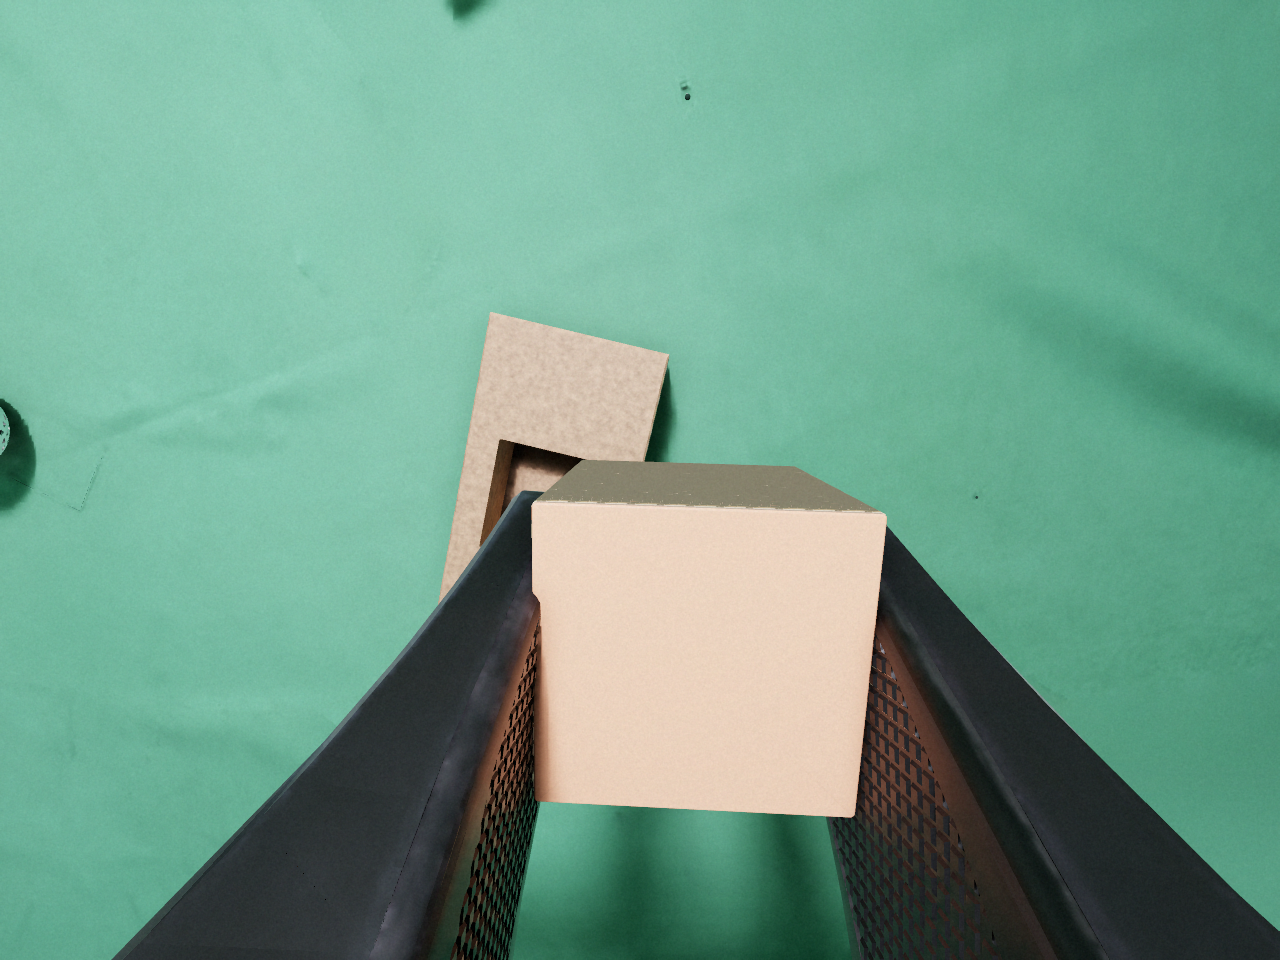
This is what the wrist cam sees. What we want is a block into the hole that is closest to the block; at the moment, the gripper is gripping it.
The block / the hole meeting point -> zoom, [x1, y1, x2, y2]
[400, 150, 1110, 860]
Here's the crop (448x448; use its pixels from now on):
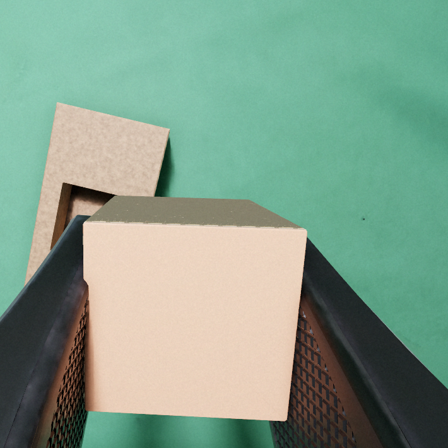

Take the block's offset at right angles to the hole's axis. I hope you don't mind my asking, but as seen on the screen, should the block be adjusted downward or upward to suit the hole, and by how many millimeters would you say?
Downward, 9 mm

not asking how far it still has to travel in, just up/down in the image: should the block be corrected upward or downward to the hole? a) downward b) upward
a

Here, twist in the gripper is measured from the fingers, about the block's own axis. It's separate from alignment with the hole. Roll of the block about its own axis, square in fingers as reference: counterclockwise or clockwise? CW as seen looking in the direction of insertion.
Counterclockwise

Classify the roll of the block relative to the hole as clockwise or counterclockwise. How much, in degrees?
Counterclockwise, 12°

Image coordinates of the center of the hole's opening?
[92, 225]

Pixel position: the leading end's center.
[179, 260]

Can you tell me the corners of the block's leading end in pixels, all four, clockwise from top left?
[114, 195], [250, 199], [240, 322], [113, 316]

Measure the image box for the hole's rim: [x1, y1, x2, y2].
[49, 182, 136, 267]

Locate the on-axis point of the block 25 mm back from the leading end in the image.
[187, 311]

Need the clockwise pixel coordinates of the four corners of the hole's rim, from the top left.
[62, 182], [136, 199], [120, 267], [49, 250]

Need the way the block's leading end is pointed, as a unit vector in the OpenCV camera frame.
[0.03, -0.16, 0.99]

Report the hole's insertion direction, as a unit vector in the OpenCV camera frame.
[0.04, -0.16, 0.99]

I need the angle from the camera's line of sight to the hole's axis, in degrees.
18°

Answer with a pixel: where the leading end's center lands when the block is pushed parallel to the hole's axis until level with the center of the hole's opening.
[172, 207]

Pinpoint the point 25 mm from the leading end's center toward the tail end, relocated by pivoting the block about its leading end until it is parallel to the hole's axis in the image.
[185, 310]
